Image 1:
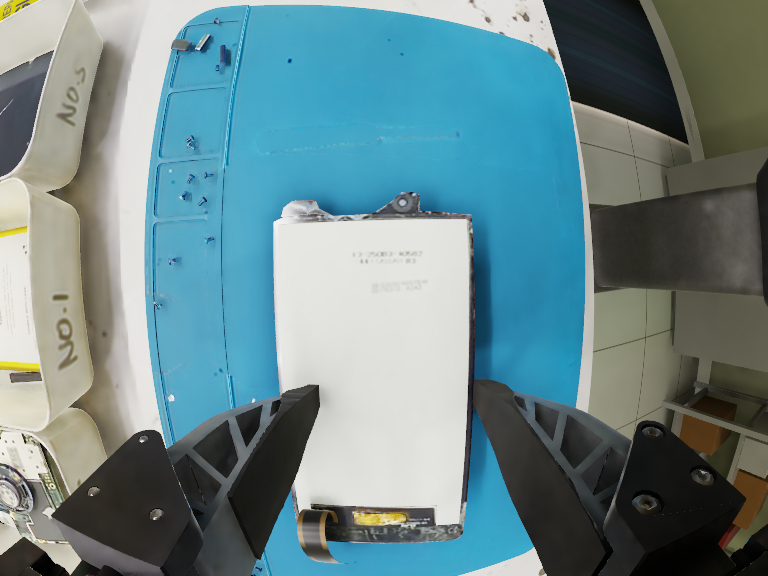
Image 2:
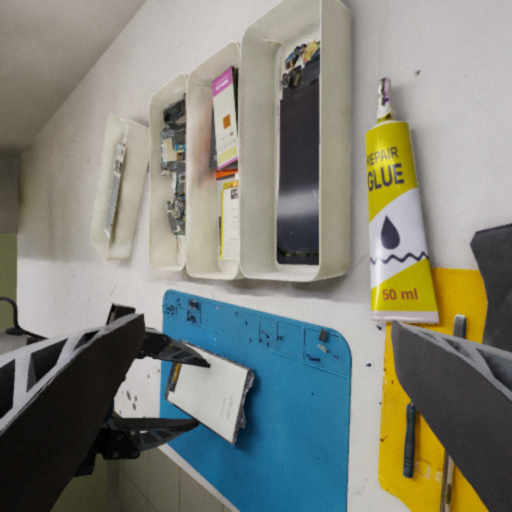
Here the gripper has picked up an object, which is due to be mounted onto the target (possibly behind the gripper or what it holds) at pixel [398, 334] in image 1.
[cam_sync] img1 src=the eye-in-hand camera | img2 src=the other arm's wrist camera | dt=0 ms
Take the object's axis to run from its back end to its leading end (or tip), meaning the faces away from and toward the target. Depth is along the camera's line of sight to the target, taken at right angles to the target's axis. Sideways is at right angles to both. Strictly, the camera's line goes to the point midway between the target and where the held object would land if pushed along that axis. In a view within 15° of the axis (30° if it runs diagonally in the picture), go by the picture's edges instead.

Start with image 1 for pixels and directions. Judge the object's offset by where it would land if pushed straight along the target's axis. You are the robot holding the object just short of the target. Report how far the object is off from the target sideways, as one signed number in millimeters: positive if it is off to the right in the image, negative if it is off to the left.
-13 mm
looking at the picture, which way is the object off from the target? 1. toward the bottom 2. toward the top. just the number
1
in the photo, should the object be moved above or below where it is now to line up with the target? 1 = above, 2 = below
1
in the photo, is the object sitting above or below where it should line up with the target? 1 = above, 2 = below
2
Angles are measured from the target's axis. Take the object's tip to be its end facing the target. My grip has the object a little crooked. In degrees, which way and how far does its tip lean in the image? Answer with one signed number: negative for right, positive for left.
-15°
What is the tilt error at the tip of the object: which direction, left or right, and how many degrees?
Right, 15°
